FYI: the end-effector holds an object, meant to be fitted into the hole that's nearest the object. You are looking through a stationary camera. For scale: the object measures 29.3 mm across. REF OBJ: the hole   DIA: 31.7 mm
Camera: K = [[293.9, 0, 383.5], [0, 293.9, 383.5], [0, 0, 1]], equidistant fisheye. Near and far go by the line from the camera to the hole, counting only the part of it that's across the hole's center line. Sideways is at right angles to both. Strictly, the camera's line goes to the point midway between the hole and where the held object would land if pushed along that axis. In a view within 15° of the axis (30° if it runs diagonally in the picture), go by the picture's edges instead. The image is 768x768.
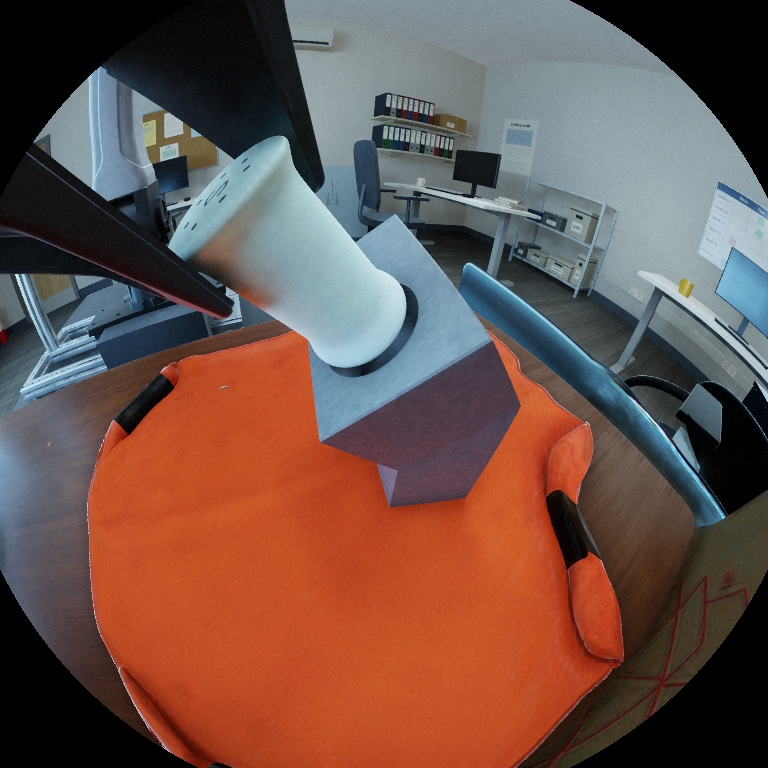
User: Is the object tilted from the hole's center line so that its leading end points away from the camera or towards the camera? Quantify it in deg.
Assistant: 12.3 degrees away

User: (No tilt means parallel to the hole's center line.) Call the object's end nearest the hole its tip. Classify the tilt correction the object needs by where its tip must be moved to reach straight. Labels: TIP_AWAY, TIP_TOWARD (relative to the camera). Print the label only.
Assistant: TIP_TOWARD
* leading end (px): [356, 317]
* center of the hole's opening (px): [368, 326]
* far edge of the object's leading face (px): [331, 294]
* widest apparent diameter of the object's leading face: 107 px
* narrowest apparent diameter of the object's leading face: 79 px
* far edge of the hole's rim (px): [345, 306]
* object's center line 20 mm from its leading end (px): [312, 277]
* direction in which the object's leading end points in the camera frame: [0.42, 0.28, 0.86]
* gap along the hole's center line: 4.5 mm
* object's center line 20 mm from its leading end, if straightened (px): [306, 271]
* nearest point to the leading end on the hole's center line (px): [358, 317]
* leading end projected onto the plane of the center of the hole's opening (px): [366, 326]
